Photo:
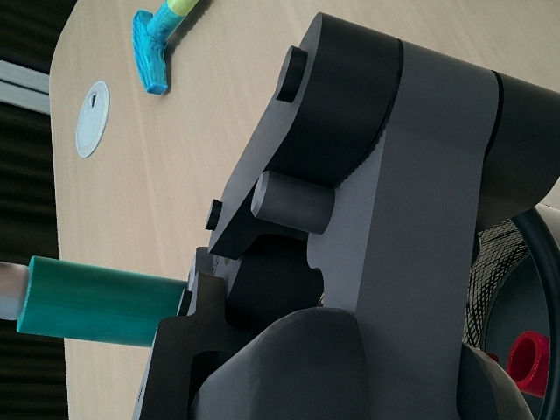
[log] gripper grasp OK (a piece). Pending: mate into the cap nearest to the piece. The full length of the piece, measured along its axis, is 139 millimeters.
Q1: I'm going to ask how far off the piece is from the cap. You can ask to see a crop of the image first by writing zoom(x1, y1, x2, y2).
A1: zoom(460, 310, 560, 410)
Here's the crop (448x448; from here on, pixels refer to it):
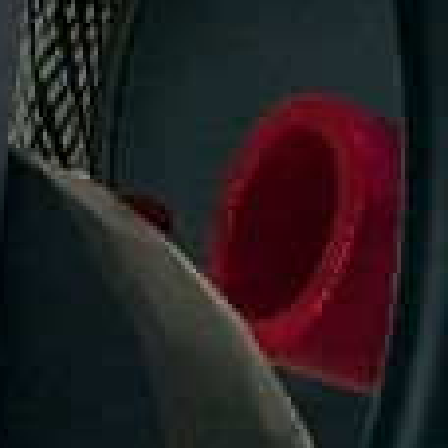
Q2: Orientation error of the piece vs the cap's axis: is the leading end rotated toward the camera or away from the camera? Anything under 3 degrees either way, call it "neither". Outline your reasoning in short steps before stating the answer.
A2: If it were straight, the piece would be seen about 64° from end-on
It's seen about 46° from end-on
Its tail end leans 64 - 46 = 18° toward the camera, so its leading end points away from the camera
Final answer: Away
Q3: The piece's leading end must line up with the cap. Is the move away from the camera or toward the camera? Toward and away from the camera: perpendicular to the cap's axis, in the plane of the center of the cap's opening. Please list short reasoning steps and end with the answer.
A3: Leading end at [163, 226], cap at [277, 221]
Gap along the axis ≈ 3.5 mm
Pushed straight in, it lands at [213, 244]
Its miss has a component of 54.8 px away from the camera
Scale that way ≈ 7.92 px/mm
Offset = 54.8 / 7.92 = 6.9 mm
Final answer: Toward
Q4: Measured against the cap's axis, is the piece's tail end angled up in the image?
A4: No
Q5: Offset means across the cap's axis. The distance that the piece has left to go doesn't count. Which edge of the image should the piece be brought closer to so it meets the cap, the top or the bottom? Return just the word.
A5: top
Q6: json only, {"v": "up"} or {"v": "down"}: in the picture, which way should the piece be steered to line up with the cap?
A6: {"v": "up"}
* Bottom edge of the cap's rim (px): [247, 318]
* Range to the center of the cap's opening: 19.8 cm
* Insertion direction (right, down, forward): [0.94, 0.34, 0.08]
